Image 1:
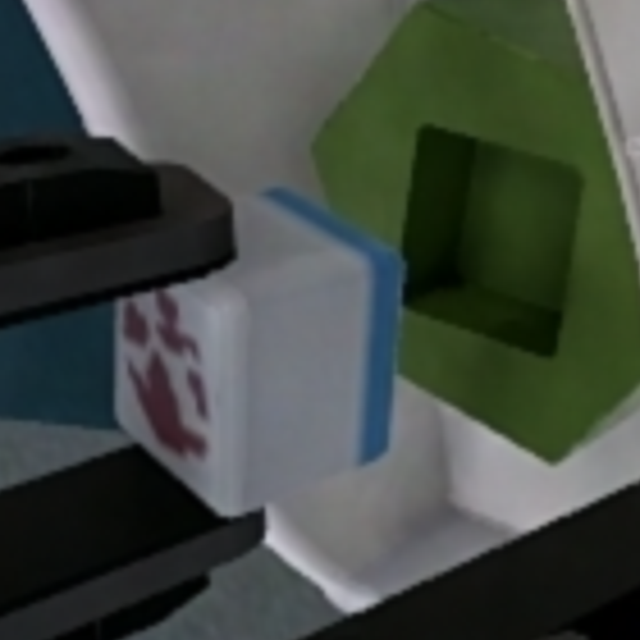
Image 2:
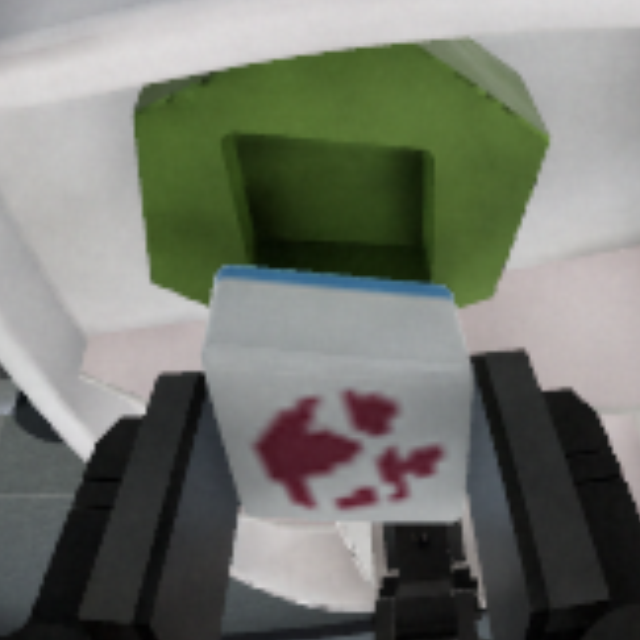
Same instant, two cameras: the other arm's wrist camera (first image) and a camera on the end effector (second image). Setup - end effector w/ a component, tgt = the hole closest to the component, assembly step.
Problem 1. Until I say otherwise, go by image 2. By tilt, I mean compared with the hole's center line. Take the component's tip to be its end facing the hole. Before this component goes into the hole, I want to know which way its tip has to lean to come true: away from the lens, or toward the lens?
Toward the lens

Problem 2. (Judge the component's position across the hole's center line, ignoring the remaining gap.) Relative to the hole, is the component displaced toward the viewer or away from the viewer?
Away from the viewer

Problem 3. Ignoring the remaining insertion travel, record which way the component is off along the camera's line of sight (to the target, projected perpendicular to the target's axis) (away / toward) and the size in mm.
Away, 3 mm

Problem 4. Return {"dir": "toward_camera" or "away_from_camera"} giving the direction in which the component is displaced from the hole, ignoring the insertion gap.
{"dir": "away_from_camera"}
